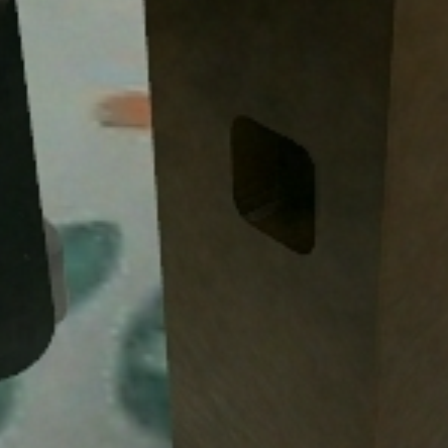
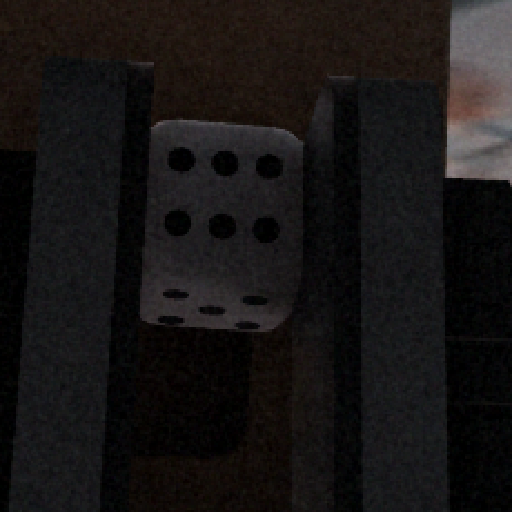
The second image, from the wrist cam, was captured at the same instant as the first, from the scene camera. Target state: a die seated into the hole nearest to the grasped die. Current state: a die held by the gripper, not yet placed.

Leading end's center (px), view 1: [50, 251]
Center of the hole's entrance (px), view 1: [272, 185]
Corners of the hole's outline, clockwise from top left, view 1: [230, 107], [316, 153], [314, 264], [232, 214]
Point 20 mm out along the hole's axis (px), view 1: [127, 251]
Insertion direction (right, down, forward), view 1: [0.69, -0.38, 0.61]
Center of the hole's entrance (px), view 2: [164, 373]
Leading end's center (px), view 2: [209, 258]
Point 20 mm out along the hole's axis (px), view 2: [134, 291]
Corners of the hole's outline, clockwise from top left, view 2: [86, 290], [254, 295], [245, 459], [71, 453]
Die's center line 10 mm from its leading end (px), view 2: [221, 206]
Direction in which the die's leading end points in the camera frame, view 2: [-0.13, 0.33, 0.93]
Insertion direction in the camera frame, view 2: [0.04, 0.34, 0.94]
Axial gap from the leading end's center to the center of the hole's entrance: 25 mm
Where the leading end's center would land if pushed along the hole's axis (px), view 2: [237, 366]
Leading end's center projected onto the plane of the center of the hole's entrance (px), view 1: [237, 171]
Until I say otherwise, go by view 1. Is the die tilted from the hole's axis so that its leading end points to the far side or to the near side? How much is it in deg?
8 degrees to the near side
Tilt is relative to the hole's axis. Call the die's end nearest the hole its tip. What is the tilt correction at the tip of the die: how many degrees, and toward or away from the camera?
8° away from the camera
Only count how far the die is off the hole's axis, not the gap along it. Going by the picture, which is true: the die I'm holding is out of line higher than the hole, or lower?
higher
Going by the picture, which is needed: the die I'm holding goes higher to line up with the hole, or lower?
lower
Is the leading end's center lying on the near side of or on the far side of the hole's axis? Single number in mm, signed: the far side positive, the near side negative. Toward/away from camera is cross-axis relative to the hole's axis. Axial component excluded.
5
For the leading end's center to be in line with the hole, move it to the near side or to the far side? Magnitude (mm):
5 mm to the near side
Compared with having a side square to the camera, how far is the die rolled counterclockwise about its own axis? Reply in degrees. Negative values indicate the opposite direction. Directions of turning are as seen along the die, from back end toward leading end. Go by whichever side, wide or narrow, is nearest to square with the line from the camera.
-34
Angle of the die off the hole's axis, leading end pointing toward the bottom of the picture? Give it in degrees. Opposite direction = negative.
6
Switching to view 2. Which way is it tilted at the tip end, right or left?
left
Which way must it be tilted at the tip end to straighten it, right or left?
right
